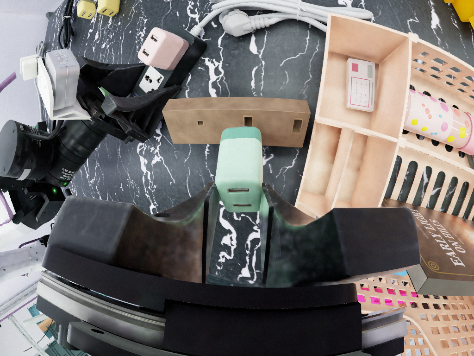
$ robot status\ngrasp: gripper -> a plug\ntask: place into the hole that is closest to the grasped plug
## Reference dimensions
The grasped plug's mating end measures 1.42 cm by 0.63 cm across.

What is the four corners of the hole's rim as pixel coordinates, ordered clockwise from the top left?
(244, 117), (252, 117), (252, 130), (244, 130)

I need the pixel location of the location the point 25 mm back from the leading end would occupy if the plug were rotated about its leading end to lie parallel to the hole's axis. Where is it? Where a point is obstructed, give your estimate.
(242, 155)

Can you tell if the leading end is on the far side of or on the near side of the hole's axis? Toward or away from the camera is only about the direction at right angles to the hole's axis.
Near side

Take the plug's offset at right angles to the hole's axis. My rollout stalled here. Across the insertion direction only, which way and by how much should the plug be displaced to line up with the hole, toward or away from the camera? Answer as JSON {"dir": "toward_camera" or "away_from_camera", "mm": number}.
{"dir": "away_from_camera", "mm": 8}

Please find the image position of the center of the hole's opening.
(248, 123)

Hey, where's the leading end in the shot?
(244, 132)

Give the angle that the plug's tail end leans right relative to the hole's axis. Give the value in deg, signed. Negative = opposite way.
+1.5

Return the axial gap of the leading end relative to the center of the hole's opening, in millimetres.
22

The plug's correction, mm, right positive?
2 mm

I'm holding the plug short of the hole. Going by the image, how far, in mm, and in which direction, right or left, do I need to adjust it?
2 mm, right

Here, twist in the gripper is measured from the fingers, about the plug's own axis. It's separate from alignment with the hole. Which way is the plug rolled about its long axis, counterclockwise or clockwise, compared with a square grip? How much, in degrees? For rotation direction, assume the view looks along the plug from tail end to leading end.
6.4 deg counterclockwise

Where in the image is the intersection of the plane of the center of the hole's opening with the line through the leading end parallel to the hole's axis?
(246, 116)

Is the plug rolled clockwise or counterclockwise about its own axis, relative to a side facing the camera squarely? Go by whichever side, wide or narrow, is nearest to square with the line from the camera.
Counterclockwise

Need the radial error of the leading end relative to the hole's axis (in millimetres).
9
